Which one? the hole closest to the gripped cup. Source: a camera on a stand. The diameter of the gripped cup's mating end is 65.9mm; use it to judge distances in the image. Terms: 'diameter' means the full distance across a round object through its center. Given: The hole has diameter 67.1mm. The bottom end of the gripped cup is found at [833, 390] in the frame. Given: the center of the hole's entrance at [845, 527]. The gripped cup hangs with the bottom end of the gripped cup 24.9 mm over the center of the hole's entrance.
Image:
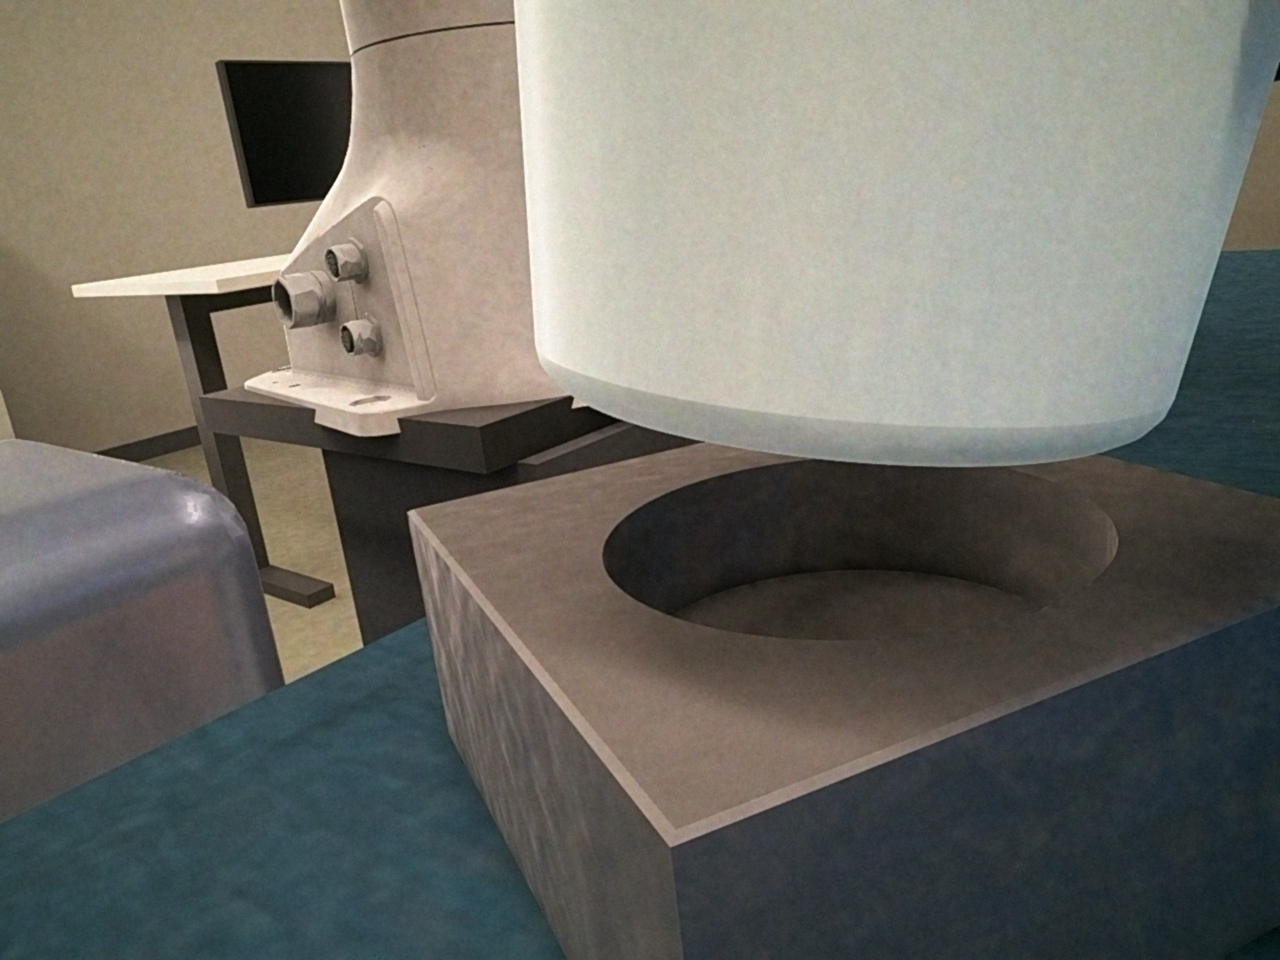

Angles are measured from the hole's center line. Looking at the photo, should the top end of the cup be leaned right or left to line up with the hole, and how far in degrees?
Left, 9°
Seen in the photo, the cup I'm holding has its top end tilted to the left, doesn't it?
No
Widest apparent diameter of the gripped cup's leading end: 607 px
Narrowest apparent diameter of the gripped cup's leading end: 123 px
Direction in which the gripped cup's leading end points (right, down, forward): [-0.05, 0.95, 0.30]
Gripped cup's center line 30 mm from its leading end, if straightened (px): [817, 90]
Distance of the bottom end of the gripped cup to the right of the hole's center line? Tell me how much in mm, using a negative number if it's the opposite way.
-1
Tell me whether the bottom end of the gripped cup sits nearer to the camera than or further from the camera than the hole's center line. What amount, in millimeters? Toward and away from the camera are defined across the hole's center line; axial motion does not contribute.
Nearer, 25 mm
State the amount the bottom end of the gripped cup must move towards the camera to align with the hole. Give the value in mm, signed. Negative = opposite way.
-25
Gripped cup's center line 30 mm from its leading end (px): [867, 88]
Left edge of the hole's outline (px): [607, 537]
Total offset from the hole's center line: 25 mm
